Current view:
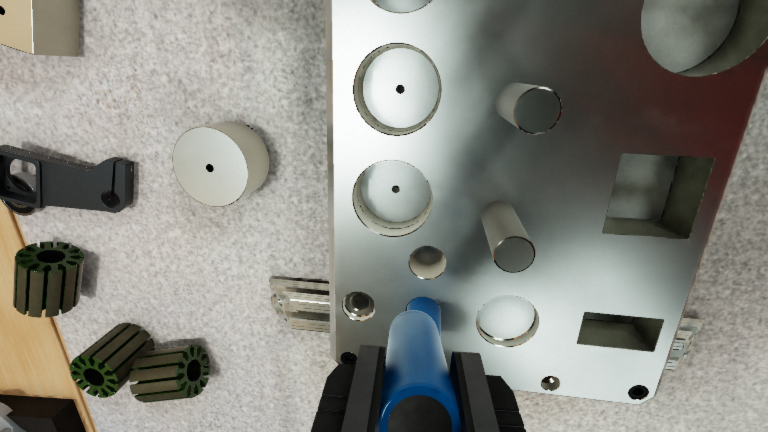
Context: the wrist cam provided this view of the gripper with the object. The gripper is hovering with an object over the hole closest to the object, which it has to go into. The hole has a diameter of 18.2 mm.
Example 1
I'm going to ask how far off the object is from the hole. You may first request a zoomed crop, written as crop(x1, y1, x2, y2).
crop(290, 172, 550, 432)
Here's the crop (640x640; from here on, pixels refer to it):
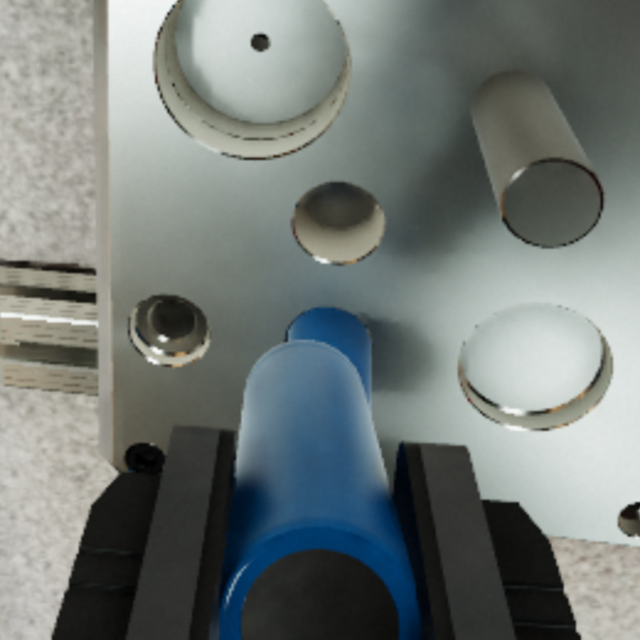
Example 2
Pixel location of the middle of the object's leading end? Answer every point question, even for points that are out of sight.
[304, 397]
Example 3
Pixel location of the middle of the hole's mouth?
[337, 223]
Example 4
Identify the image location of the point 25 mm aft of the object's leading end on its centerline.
[308, 459]
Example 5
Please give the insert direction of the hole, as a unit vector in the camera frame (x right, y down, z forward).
[0.13, -0.34, 0.93]
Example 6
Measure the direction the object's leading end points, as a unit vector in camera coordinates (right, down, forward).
[0.05, -0.02, 1.00]
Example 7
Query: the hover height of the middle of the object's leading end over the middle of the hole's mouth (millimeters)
59.8
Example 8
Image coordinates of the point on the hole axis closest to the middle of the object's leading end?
[325, 400]
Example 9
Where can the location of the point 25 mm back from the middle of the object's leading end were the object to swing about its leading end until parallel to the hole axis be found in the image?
[292, 516]
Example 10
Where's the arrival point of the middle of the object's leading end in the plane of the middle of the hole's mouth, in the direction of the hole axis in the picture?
[322, 221]
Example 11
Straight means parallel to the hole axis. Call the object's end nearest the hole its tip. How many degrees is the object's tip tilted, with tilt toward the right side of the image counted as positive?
-3.4°
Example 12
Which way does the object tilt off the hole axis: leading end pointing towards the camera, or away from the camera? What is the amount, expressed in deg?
18.8° away
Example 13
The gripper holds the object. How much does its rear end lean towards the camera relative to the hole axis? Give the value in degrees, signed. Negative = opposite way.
+18.8
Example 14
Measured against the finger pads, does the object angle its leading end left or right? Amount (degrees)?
0.3° left
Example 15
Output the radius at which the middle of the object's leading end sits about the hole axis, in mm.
3.3
